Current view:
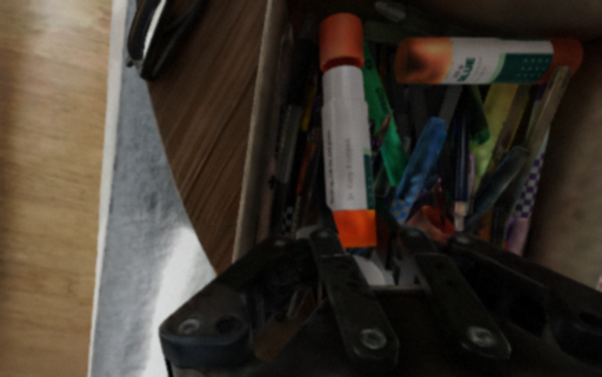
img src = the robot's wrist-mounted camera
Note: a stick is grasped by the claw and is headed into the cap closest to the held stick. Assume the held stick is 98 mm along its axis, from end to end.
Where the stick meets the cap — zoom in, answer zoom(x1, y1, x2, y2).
zoom(230, 40, 440, 250)
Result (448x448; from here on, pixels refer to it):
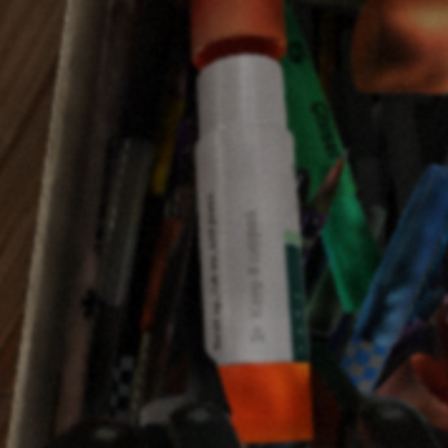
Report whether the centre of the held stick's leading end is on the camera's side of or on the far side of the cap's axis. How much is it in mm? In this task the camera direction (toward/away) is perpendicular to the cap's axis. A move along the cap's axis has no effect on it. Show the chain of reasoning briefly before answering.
Leading end at [239, 78], cap at [238, 56]
Gap along the axis ≈ 7.5 mm
Pushed straight in, it lands at [238, 51]
Its miss has a component of 5.0 px towards the camera
Scale that way ≈ 1.62 px/mm
Offset = 5.0 / 1.62 = 3.1 mm
So: 3.1 mm to the camera's side
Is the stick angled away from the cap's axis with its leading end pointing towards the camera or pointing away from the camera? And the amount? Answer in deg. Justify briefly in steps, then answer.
If it were straight, the stick would be seen about 67° from end-on
It's seen about 61° from end-on
Its back end leans 67 - 61 = 6° towards the camera, so its leading end points away from the camera
So: 6 degrees away
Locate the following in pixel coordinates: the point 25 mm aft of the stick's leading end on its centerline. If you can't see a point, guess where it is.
[244, 164]
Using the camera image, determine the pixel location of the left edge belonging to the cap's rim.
[195, 61]
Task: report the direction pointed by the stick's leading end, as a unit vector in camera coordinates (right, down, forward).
[-0.04, -0.99, 0.14]
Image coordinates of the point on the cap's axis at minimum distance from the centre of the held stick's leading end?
[239, 82]
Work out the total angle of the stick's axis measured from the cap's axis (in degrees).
6
